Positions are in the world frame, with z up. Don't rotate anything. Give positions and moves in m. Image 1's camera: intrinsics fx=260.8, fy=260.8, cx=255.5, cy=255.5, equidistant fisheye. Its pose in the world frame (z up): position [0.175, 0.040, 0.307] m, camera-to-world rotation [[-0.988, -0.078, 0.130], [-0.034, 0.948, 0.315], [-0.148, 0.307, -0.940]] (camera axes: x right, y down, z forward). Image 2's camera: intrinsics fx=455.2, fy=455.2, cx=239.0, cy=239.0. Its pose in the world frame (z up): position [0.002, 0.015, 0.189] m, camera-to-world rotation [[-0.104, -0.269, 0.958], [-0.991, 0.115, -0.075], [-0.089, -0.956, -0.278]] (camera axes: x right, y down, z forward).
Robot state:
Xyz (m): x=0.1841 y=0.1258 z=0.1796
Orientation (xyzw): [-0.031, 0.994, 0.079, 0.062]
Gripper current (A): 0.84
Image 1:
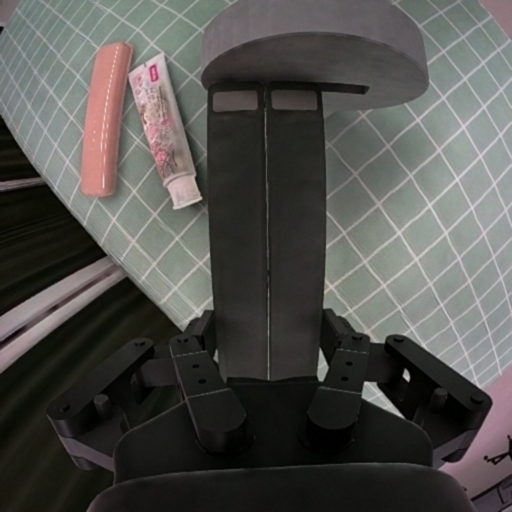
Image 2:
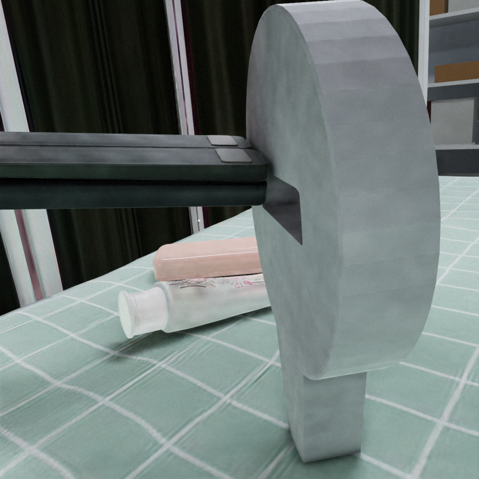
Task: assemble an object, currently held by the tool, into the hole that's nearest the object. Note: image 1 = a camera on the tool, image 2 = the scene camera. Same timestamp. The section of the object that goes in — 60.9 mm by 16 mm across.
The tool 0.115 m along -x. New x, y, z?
x=0.0691 y=0.1258 z=0.1796
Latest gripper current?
0.84 A
